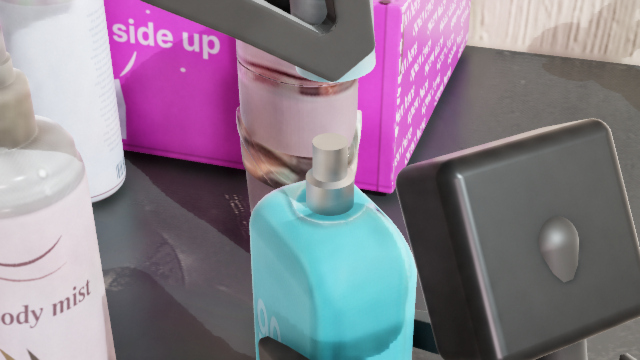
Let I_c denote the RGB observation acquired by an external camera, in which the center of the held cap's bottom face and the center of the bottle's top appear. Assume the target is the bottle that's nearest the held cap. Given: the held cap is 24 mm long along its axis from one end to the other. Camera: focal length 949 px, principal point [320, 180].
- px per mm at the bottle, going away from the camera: 1.8
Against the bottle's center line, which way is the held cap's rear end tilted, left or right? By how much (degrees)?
left, 4°
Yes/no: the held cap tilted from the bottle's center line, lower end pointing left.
no
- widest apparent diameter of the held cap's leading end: 80 px
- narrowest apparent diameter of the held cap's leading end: 35 px
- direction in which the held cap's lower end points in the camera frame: [0.07, 0.84, 0.54]
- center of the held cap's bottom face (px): [335, 64]
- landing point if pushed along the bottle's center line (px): [335, 143]
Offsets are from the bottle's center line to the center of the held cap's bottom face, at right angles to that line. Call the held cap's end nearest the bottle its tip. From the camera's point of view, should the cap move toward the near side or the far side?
Toward the far side.
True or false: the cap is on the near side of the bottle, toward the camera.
True
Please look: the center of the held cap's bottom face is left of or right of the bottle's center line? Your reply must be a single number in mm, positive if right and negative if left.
1.4
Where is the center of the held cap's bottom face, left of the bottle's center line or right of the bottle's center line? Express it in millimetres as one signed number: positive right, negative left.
1.4
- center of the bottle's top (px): [330, 141]
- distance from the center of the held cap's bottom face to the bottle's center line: 1.8 mm
